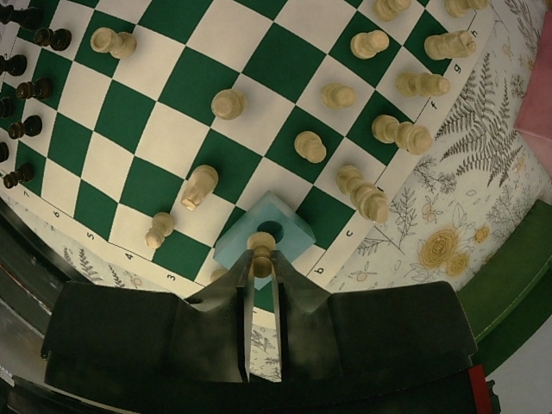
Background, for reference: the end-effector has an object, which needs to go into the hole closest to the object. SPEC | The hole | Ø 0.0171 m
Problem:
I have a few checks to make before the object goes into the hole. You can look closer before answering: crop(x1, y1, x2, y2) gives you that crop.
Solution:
crop(210, 200, 310, 300)
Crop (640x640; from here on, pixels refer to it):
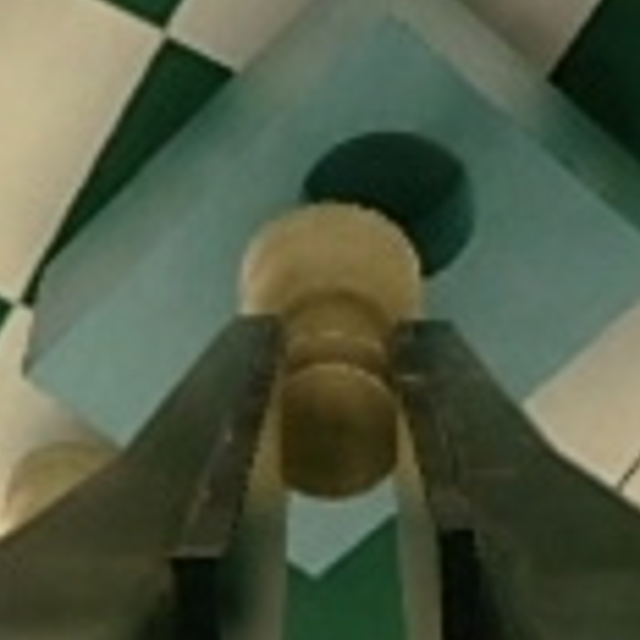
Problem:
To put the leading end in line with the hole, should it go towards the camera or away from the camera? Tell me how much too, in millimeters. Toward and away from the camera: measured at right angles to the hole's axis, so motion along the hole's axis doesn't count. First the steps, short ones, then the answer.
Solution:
Leading end at (330, 279), hole at (386, 212)
Gap along the axis ≈ 6.9 mm
Pushed straight in, it lands at (328, 241)
Its miss has a component of 25.1 px away from the camera
Scale that way ≈ 9.12 px/mm
Offset = 25.1 / 9.12 = 2.8 mm
So: Towards, 2.8 mm
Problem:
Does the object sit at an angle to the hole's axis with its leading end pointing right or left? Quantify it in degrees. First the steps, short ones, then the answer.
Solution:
Leading end at (330, 279)
20 mm back along its center line: (332, 406)
If it were straight, that would be at (336, 408)
The difference has a component of 3.8 px left
At about 12.28 px/mm, that's 3.8 / 12.28 = 0.3 mm
Its back end leans asin(0.3 / 20) = 1° that way, so its leading end points right
So: Right, 1 degree
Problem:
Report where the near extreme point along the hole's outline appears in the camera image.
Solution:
(381, 131)
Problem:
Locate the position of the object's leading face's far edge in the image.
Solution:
(336, 354)
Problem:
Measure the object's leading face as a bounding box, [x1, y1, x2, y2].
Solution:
[240, 201, 419, 354]
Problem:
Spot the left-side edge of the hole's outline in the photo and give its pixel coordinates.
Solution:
(295, 218)
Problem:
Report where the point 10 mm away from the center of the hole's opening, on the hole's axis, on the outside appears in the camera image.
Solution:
(392, 267)
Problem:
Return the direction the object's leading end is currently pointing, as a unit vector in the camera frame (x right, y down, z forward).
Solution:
[-0.06, -0.40, 0.92]
